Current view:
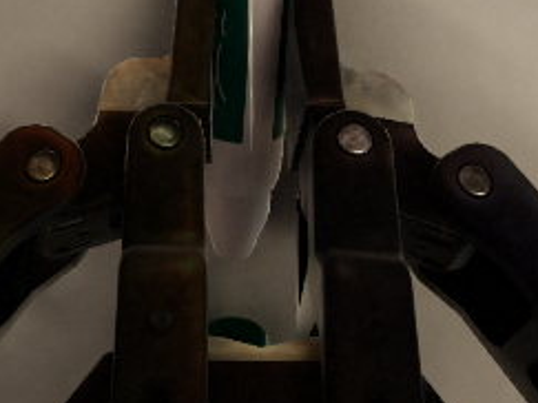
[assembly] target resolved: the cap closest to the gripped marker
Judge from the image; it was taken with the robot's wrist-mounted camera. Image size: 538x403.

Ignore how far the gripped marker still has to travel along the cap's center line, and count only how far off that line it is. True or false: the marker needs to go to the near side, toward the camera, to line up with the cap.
False
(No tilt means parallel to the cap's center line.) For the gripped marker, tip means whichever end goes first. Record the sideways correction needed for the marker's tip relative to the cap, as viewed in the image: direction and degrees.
Right, 3°
